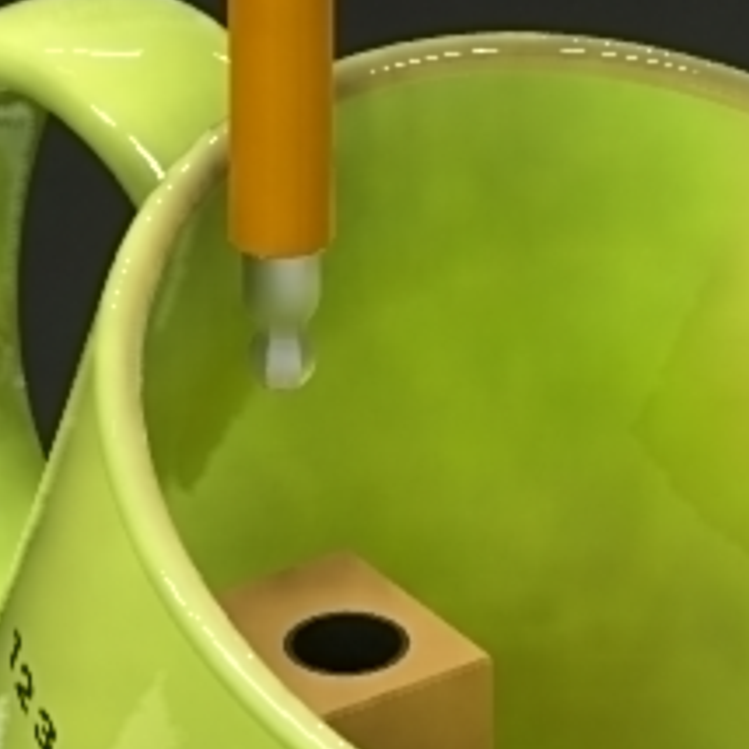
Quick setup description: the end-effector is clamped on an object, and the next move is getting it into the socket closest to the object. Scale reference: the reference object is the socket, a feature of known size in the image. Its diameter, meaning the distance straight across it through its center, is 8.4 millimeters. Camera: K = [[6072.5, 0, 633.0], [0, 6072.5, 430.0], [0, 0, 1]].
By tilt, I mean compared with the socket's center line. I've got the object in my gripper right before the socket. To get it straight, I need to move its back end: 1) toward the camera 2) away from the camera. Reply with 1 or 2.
1
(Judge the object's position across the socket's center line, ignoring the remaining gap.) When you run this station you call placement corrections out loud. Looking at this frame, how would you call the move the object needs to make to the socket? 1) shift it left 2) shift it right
2
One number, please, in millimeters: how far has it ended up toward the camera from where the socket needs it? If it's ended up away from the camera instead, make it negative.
-2.6 mm
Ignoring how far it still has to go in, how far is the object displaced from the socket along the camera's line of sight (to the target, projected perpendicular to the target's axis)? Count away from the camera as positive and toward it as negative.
+2.6 mm
